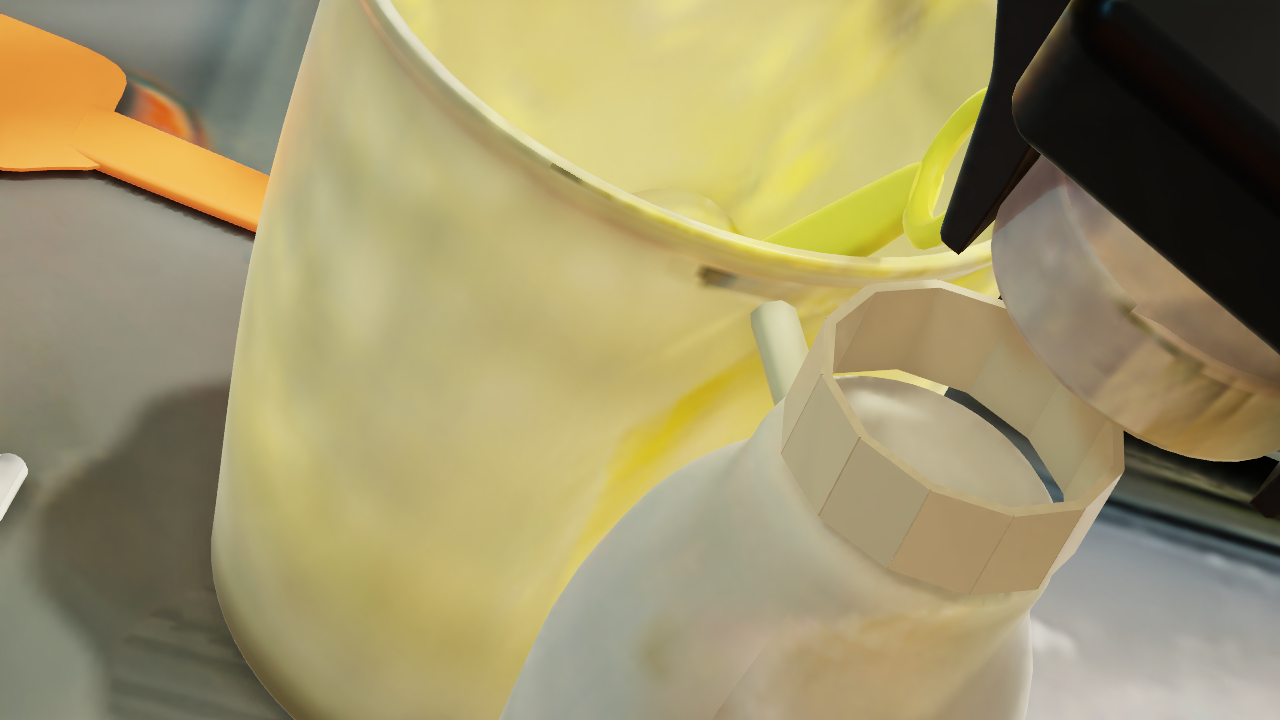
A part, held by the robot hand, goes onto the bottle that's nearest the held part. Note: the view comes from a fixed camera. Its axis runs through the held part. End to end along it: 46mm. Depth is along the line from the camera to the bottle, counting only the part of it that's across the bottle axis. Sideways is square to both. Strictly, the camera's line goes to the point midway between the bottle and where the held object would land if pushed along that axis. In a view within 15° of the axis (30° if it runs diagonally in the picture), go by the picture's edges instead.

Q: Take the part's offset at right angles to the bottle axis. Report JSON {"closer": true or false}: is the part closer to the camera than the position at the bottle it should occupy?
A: {"closer": false}

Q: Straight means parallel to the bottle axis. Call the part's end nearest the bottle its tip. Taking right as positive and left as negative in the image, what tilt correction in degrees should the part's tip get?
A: 7°

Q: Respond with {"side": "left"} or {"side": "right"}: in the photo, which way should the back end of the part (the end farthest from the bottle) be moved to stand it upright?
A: {"side": "left"}

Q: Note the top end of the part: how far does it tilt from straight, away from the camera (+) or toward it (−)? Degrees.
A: -7°

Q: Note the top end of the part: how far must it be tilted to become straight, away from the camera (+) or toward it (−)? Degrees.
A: 7°

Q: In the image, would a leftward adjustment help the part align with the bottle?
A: Yes
